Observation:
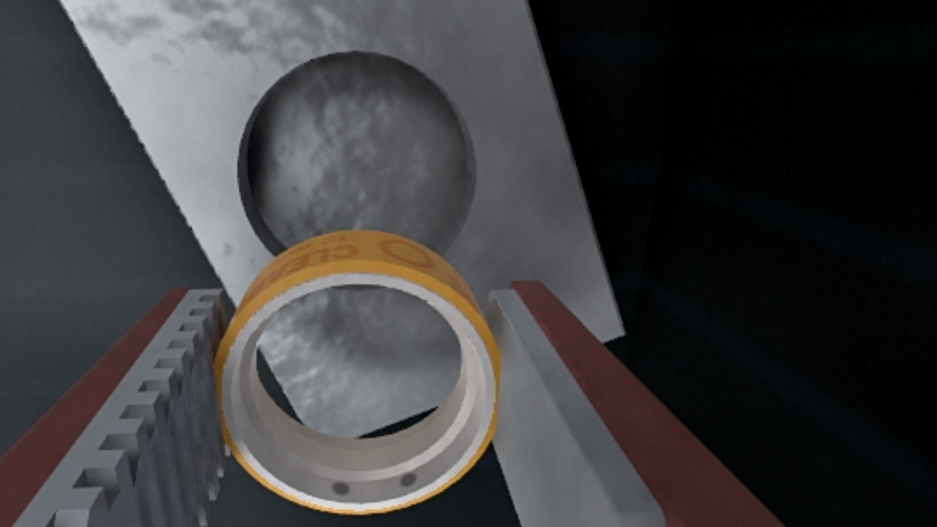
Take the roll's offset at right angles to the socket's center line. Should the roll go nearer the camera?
Yes
